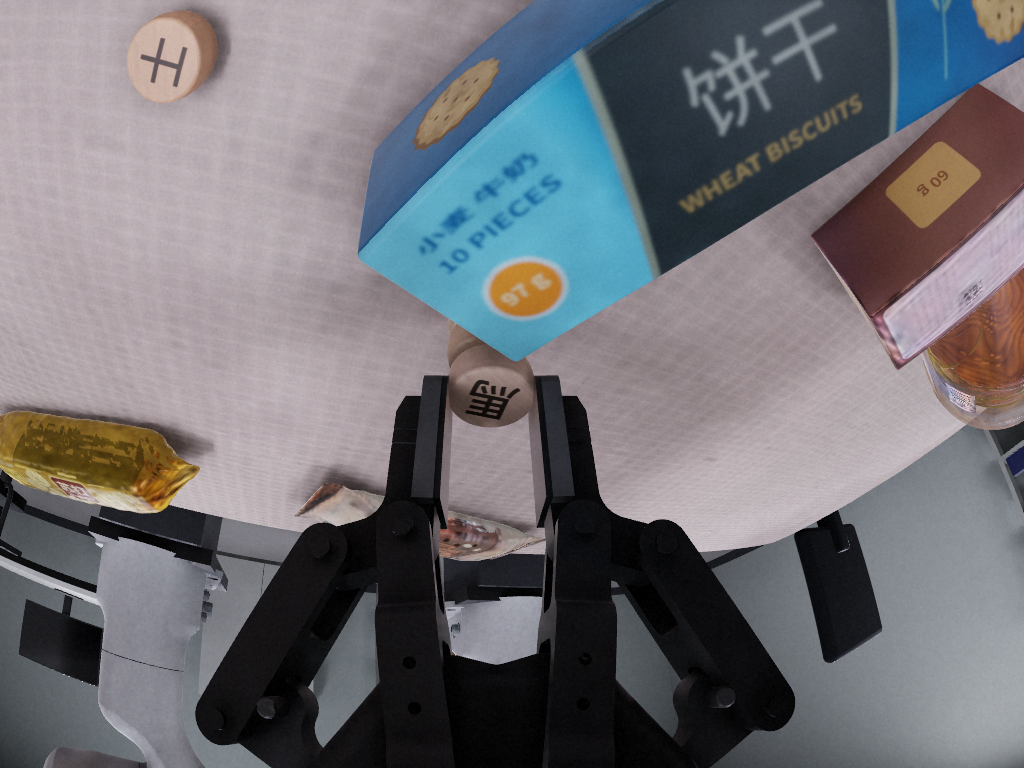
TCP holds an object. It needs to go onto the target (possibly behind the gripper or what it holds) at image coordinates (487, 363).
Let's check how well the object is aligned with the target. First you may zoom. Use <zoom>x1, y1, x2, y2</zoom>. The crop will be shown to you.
<zoom>420, 300, 570, 450</zoom>
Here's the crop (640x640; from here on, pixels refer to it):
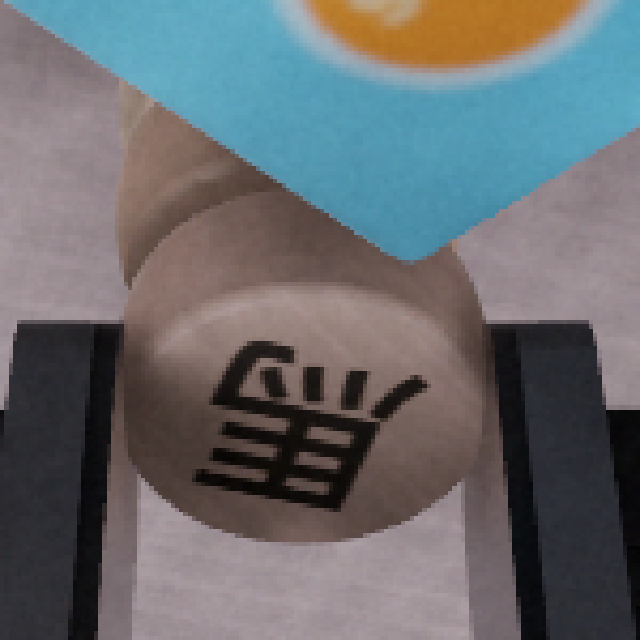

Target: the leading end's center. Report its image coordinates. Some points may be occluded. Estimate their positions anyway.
(302, 319)

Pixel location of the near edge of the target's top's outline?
(283, 154)

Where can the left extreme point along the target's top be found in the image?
(120, 280)

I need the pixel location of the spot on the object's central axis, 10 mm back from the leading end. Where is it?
(304, 423)

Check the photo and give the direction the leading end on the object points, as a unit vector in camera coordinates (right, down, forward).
[-0.05, -0.69, 0.72]

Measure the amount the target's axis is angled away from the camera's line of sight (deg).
51°

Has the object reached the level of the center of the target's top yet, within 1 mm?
no

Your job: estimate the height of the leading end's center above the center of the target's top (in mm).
7 mm

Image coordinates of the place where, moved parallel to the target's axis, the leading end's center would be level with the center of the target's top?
(298, 246)

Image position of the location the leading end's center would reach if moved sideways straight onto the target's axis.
(293, 342)

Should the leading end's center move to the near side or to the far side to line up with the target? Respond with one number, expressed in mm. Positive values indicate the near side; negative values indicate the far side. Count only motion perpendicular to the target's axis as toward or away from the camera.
-3

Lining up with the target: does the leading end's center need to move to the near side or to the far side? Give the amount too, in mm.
far side, 3 mm

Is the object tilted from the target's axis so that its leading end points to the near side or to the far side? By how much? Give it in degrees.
far side, 9°

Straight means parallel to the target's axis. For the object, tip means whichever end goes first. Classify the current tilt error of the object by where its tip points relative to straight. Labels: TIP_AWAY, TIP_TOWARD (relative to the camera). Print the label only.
TIP_AWAY

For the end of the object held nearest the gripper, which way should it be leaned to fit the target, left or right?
right

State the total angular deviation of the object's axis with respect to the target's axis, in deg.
9°
